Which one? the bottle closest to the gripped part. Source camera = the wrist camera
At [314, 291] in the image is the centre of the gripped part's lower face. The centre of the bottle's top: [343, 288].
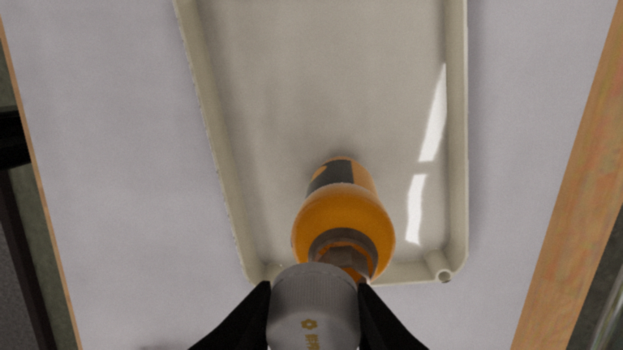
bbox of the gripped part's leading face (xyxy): [271, 261, 357, 318]
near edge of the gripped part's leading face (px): [314, 261]
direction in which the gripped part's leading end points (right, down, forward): [0.03, -0.52, 0.86]
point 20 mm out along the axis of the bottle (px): [344, 322]
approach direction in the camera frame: [0.08, -0.31, 0.95]
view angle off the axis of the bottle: 38°
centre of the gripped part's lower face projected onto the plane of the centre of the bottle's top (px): [318, 255]
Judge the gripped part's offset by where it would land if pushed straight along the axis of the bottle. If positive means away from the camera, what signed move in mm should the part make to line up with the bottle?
+16.5 mm
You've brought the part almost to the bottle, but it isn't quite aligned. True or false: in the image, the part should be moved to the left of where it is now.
False
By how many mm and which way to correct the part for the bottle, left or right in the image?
11.7 mm right
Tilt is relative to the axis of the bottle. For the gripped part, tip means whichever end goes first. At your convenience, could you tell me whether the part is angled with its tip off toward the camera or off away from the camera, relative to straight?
Toward
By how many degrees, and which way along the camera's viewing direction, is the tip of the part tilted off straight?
13° toward the camera
